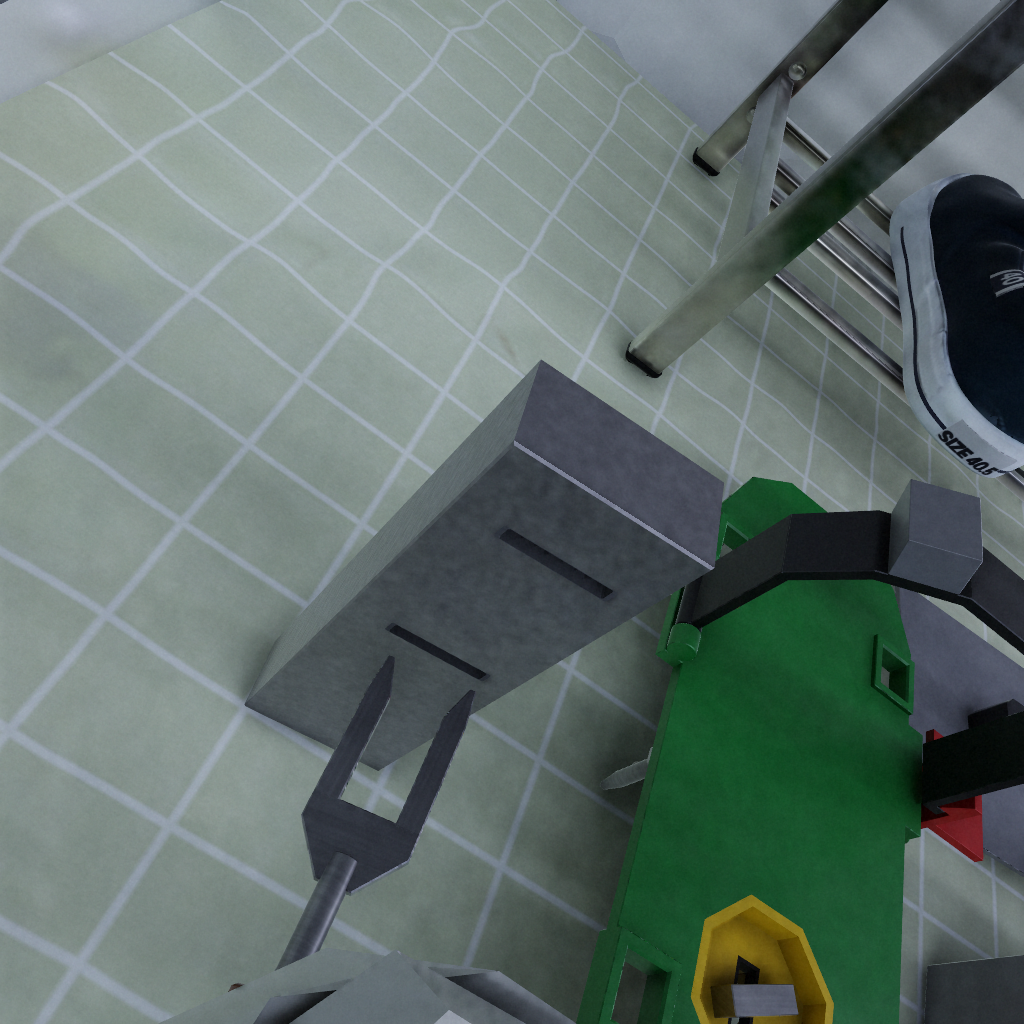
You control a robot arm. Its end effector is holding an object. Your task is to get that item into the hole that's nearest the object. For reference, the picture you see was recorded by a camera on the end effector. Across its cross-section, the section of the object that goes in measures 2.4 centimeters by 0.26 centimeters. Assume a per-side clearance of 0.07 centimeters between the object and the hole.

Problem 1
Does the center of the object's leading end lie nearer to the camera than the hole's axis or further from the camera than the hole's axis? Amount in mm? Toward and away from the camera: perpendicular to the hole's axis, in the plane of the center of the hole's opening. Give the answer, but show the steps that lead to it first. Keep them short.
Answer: Leading end at (432, 675), hole at (438, 652)
Gap along the axis ≈ 6.1 mm
Pushed straight in, it lands at (439, 653)
Its miss has a component of 0.3 px further from the camera
Scale that way ≈ 2.13 px/mm
Offset = 0.3 / 2.13 = 0.1 mm
=> 0.1 mm further

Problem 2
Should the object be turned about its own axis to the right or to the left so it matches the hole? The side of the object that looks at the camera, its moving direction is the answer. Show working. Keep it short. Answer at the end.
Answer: Across its leading end, its midline runs from (388, 656) to (476, 694)
Matched to the hole, that would run from (392, 649) to (470, 700)
So it's rolled about 21° to the left
=> Right

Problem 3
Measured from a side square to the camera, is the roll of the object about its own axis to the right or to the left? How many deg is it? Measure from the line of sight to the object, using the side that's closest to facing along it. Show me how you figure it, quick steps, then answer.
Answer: Across its leading end, its midline runs from (388, 656) to (476, 694)
Square to the camera, that would run from (388, 654) to (475, 695)
So it's rolled about 5° to the left
=> 5 degrees left

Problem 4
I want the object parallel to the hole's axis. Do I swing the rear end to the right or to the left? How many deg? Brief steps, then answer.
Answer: Leading end at (432, 675)
50 mm back along its center line: (334, 881)
If it were straight, that would be at (359, 891)
The difference has a component of 26.4 px to the left
At about 5.07 px/mm, that's 26.4 / 5.07 = 5.2 mm
Its rear end leans asin(5.2 / 50) = 6° that way, so its leading end points to the right
=> 6 degrees right

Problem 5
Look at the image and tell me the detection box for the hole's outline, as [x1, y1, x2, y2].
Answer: [388, 624, 487, 679]

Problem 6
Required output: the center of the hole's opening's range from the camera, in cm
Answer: 21.7 cm

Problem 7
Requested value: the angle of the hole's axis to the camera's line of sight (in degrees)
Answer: 60

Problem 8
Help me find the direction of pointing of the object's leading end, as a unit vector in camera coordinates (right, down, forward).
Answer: [0.33, -0.70, 0.63]
